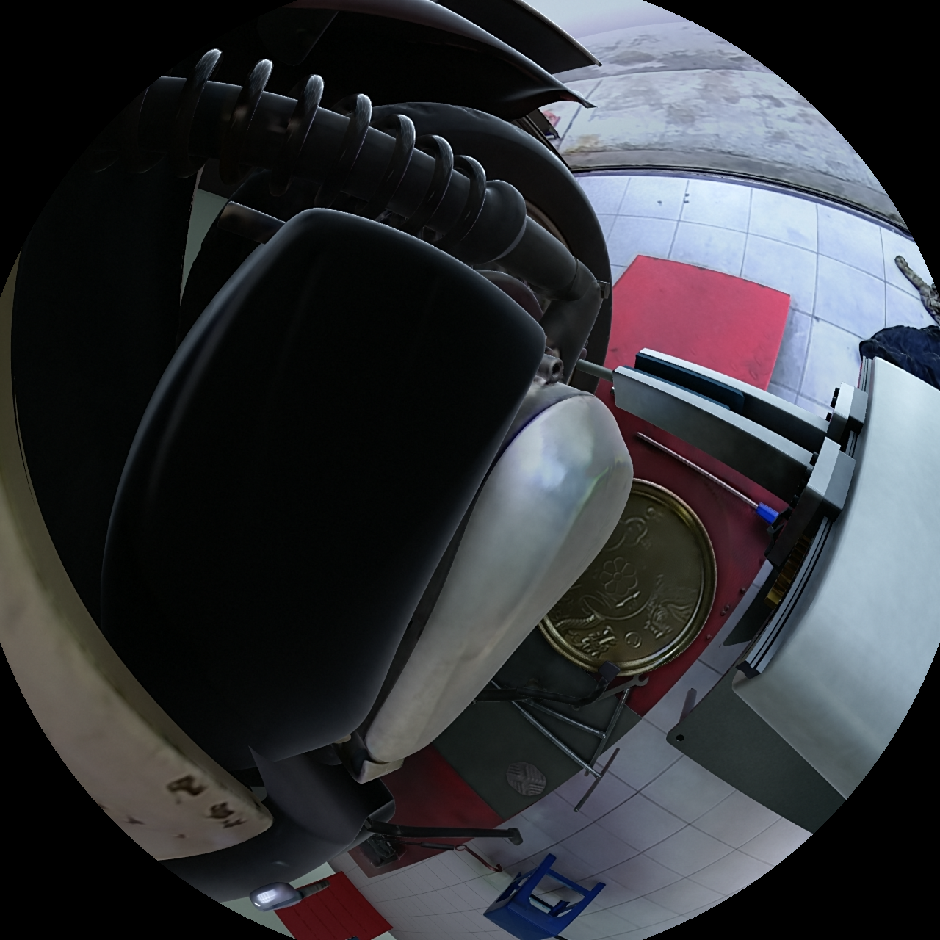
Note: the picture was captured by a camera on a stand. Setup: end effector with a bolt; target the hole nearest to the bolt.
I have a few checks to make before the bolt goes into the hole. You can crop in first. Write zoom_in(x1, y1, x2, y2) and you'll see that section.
zoom_in(510, 310, 630, 430)
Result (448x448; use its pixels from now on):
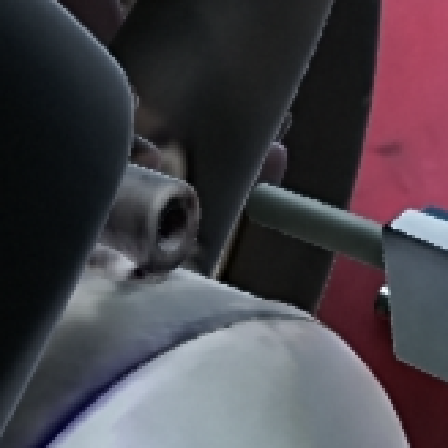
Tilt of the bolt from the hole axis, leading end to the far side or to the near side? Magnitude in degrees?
Far side, 11°
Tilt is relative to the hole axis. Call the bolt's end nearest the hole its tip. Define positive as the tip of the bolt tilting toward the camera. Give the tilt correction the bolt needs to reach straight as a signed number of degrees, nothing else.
11
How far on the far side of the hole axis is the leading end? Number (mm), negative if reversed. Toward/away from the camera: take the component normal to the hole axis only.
2.4
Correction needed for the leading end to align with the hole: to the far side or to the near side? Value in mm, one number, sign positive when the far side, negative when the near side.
-2.4
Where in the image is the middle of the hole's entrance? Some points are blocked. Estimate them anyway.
[173, 229]
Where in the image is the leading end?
[257, 202]
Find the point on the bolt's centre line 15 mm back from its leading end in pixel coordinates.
[334, 229]
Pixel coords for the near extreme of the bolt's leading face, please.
[244, 197]
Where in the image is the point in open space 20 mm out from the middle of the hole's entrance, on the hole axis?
[283, 271]
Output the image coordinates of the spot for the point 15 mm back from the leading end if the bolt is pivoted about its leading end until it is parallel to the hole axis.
[344, 233]
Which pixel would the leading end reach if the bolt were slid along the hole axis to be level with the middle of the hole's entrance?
[198, 181]
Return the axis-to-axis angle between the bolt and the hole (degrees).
11°
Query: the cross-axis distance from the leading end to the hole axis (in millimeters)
8.5 mm
